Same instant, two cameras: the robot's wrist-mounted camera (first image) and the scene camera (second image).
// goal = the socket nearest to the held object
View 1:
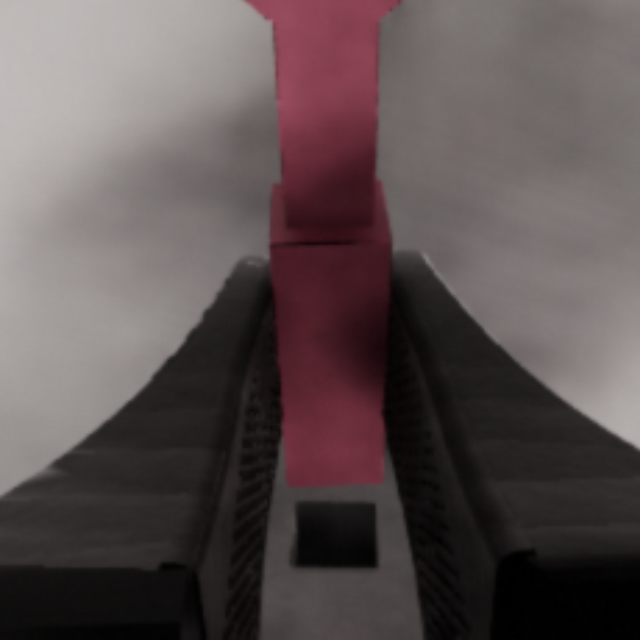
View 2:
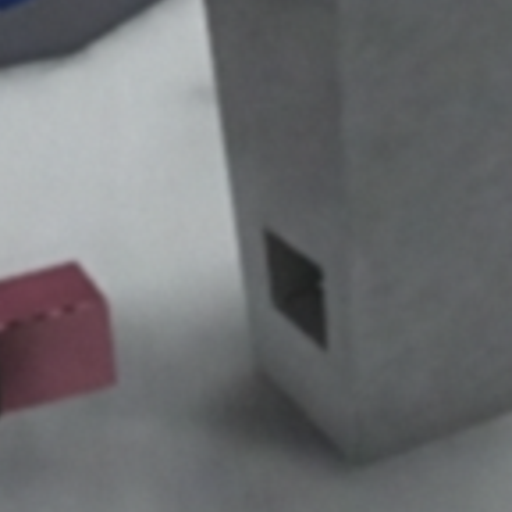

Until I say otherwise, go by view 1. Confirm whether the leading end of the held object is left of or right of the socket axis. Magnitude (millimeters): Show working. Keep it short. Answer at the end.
Leading end at (333, 449), socket at (334, 533)
Gap along the axis ≈ 29.7 mm
Pushed straight in, it lands at (336, 568)
Its miss has a component of 1.4 px right
Scale that way ≈ 5.18 px/mm
Offset = 1.4 / 5.18 = 0.3 mm
Final answer: right, 0.3 mm
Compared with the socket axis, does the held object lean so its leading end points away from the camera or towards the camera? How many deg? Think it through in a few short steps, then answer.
Leading end at (333, 449)
50 mm back along its center line: (329, 221)
If it were straight, that would be at (326, 192)
The difference has a component of 25.2 px towards the camera
At about 3.4 px/mm, that's 25.2 / 3.4 = 7.4 mm
Its tail end leans asin(7.4 / 50) = 9° that way, so its leading end points away from the camera
Final answer: away, 9 degrees
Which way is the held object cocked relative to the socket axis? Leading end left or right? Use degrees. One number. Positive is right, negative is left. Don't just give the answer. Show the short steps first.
Leading end at (333, 449)
50 mm back along its center line: (329, 221)
If it were straight, that would be at (326, 192)
The difference has a component of 2.1 px right
At about 7.04 px/mm, that's 2.1 / 7.04 = 0.3 mm
Its tail end leans asin(0.3 / 50) = 0° that way
Final answer: 0
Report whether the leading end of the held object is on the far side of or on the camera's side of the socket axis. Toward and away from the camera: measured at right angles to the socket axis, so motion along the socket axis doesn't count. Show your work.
View 1: leading end at (333, 449), socket at (334, 533)
View 2: leading end at (96, 321), socket at (294, 288)
Let g be the gap along the axis, d the offset away from view 1's camera, and s the offset to the right in view 1
s ≈ 0.3 mm
In view 1 it looks 12.8 mm out along the axis: 0.63 g + 0.78 d = 12.8
In view 2 it looks 26.2 mm out along the axis: 0.93 g + 0.2 d + 0.31 s = 26.2
Solving: g = 29.7 mm, d = -7.6 mm
Final answer: camera's side
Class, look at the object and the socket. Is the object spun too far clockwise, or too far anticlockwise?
anticlockwise
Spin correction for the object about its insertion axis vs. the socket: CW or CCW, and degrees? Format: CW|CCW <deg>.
CW 3
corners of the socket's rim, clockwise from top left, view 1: (294, 501), (375, 502), (377, 568), (289, 566)
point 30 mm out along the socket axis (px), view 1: (330, 416)
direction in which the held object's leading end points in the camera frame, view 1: [0.02, 0.85, 0.53]
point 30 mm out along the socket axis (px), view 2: (107, 363)
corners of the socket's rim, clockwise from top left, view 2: (262, 225), (322, 268), (328, 354), (272, 305)
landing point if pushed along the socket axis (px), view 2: (288, 243)
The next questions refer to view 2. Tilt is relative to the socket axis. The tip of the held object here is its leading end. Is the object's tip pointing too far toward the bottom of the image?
Yes
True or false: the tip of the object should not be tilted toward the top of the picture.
False
